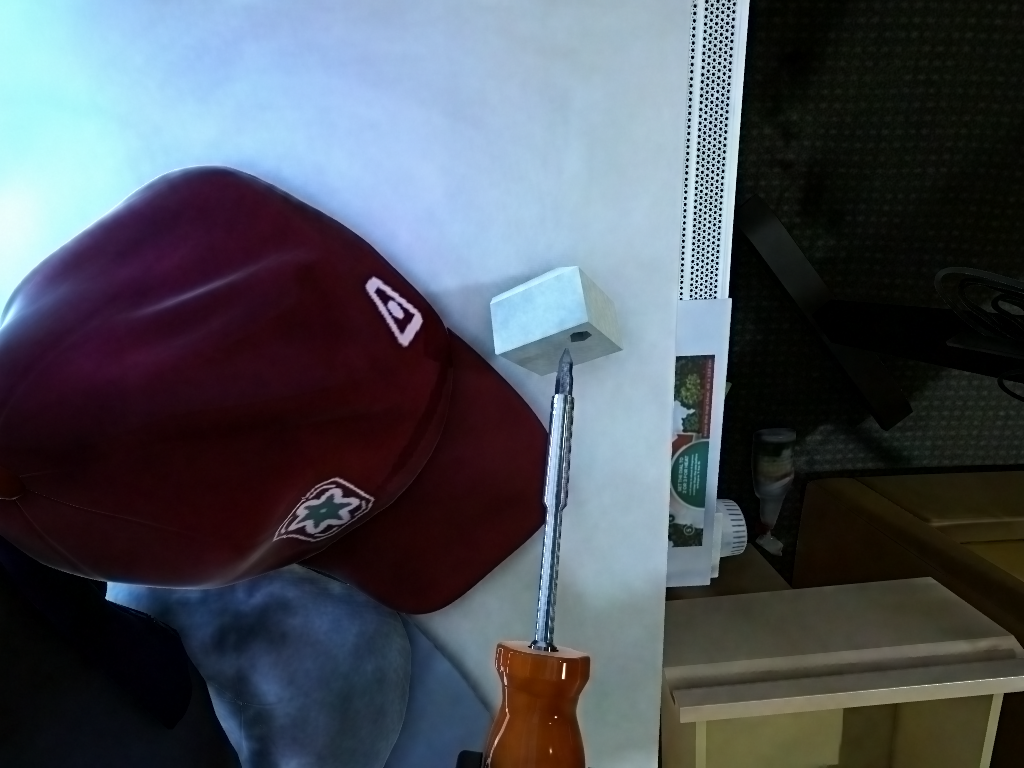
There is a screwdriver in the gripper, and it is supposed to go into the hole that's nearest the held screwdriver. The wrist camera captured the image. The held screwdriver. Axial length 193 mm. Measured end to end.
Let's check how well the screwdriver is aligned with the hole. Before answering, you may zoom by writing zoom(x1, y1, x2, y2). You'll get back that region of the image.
zoom(490, 300, 610, 420)
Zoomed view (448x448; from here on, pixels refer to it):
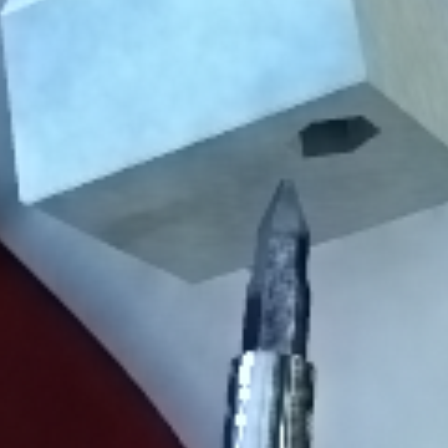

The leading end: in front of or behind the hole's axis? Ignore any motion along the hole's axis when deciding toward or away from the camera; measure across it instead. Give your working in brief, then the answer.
Leading end at [287, 181], hole at [332, 137]
Gap along the axis ≈ 2.5 mm
Pushed straight in, it lands at [284, 161]
Its miss has a component of 15.0 px away from the viewer
Scale that way ≈ 3.75 px/mm
Offset = 15.0 / 3.75 = 4.0 mm
Final answer: Behind

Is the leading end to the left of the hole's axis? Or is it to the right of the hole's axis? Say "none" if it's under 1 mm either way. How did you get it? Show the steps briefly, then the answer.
Leading end at [287, 181], hole at [332, 137]
Gap along the axis ≈ 2.5 mm
Pushed straight in, it lands at [284, 161]
Its miss has a component of 51.5 px to the left
Scale that way ≈ 9.37 px/mm
Offset = 51.5 / 9.37 = 5.5 mm
Final answer: Left

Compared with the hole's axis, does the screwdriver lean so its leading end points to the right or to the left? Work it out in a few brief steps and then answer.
Leading end at [287, 181]
20 mm back along its center line: [274, 352]
If it were straight, that would be at [316, 355]
The difference has a component of 40.3 px to the left
At about 9.63 px/mm, that's 40.3 / 9.63 = 4.2 mm
Its tail end leans asin(4.2 / 20) = 12° that way, so its leading end points to the right
Final answer: Right
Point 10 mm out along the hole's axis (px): [347, 223]
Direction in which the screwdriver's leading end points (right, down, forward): [0.11, -0.92, 0.38]
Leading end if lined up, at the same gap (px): [335, 158]
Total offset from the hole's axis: 6.8 mm
